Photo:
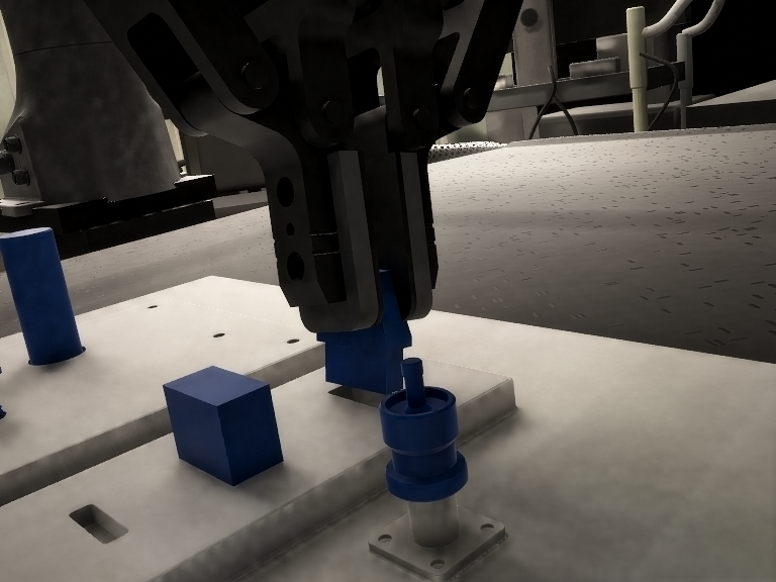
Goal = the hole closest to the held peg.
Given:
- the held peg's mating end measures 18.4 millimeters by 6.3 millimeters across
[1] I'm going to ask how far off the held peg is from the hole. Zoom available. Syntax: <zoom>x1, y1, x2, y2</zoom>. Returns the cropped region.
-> <zoom>300, 300, 450, 450</zoom>
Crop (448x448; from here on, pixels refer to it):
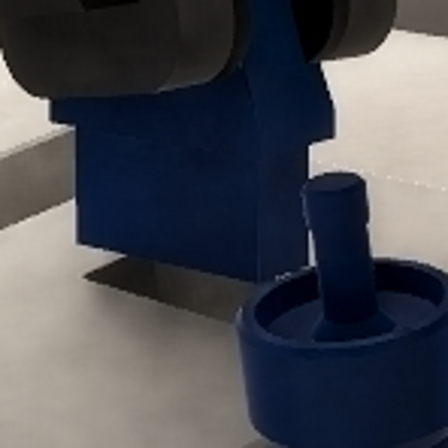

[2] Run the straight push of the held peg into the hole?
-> Not yet. Swing the held peg's back end 8.0° to the left and 5.5° nearer to the camera, pivoting on its lower end. Turn it 8.5° clockwise, as seen from its back end. Then push it straight in.

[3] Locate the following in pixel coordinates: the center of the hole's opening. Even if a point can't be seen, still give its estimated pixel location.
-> (195,282)

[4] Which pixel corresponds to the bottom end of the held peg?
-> (190,254)

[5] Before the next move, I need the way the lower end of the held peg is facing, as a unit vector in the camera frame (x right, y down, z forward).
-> [0.00, 0.99, 0.15]

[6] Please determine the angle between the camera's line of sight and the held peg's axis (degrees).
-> 74.4°

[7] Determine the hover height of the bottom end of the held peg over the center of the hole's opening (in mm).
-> 2.3 mm

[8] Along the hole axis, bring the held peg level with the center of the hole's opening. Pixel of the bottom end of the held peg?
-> (195,281)

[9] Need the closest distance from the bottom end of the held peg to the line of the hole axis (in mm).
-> 0.2 mm
